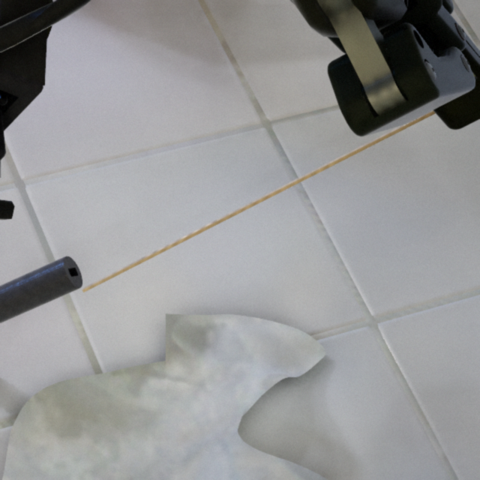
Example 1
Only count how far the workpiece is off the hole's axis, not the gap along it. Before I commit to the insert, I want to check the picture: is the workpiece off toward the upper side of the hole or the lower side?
It's off toward the lower side in the picture.

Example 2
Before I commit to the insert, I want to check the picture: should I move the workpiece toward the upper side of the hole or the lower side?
Move it toward the upper side in the picture.

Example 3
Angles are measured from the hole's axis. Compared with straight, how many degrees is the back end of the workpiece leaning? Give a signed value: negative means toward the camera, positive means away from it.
-2°

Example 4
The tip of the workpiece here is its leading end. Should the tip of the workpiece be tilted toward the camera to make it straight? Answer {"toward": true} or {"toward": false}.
{"toward": true}

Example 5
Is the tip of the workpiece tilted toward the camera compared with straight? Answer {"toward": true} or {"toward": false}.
{"toward": false}

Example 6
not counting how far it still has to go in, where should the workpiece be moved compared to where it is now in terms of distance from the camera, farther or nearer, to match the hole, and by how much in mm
farther, 3.1 mm

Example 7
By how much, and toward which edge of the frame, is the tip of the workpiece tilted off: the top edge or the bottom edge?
3° toward the bottom edge

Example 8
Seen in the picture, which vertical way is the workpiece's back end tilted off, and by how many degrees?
Up, 3°
